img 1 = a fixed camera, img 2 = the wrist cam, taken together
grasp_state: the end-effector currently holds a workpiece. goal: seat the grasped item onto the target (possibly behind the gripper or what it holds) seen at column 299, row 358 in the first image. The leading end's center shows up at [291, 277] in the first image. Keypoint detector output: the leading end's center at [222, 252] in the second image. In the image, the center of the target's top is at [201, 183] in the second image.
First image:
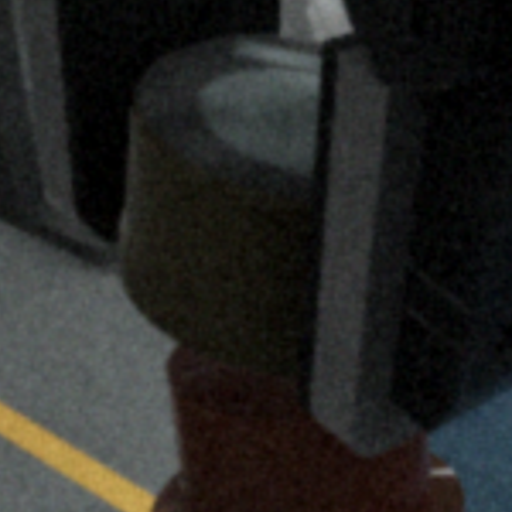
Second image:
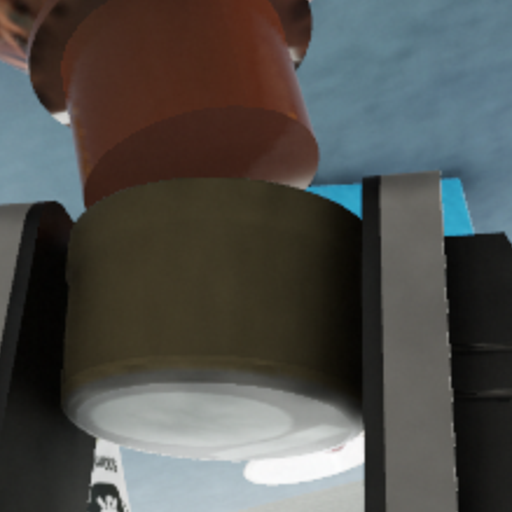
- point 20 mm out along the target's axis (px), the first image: [283, 162]
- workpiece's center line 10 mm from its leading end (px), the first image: [302, 187]
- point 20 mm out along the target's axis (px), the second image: [243, 355]
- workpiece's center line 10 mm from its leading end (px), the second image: [218, 345]
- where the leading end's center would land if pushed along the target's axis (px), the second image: [205, 182]
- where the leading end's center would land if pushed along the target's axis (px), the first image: [298, 357]
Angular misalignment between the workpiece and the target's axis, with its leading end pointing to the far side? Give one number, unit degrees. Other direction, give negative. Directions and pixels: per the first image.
12
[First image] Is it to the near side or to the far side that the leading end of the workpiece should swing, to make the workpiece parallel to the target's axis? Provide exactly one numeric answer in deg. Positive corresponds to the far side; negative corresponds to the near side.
-12
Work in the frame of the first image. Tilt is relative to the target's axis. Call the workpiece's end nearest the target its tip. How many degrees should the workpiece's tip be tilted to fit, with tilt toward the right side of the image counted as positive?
9°
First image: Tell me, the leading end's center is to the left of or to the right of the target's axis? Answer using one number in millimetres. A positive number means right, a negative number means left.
-0.1
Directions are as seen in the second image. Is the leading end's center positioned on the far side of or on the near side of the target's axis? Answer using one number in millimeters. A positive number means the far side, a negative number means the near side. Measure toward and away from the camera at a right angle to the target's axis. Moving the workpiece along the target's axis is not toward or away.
0.1
